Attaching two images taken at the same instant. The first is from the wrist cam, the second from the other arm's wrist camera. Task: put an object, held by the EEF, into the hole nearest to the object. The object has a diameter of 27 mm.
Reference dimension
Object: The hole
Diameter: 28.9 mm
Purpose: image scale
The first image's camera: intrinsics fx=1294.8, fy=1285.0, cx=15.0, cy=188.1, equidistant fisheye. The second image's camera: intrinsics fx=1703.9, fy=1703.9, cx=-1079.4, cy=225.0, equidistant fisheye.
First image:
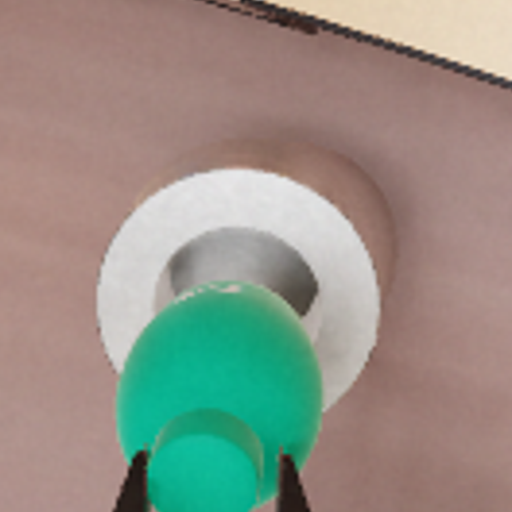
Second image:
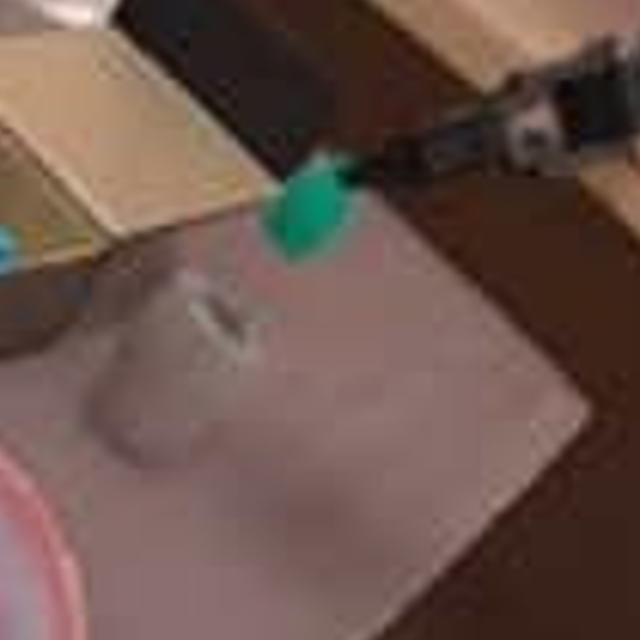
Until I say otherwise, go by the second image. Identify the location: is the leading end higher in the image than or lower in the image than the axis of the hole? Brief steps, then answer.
Leading end at (279, 239), hole at (222, 316)
Gap along the axis ≈ 36.8 mm
Pushed straight in, it lands at (215, 306)
Its miss has a component of 11.9 px toward the top of the picture
Scale that way ≈ 2.54 px/mm
Offset = 11.9 / 2.54 = 4.7 mm
Final answer: Higher
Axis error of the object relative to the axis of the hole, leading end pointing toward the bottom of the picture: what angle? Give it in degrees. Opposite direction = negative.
-2
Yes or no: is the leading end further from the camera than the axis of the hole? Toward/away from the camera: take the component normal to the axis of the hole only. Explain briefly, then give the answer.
The second image: leading end at (279, 239), hole at (222, 316)
The first image: leading end at (229, 354), hole at (237, 308)
Let g be the gap along the axis, d the offset away from the second image's camera, and s the offset downward in the second image
s ≈ -4.7 mm
In the second image it looks 35.9 mm out along the axis: 0.97 g + 0.26 d = 35.9
In the first image it looks 0.3 mm across the axis (right is positive): 0.98 d + 0.19 s = 0.3
Solving: g = 36.7 mm, d = 1.2 mm
Final answer: Yes
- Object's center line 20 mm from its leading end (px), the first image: (217, 411)
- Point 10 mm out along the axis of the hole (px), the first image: (233, 326)
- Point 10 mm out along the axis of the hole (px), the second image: (240, 298)
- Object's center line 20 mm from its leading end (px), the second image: (315, 203)
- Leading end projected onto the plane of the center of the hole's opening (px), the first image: (244, 282)
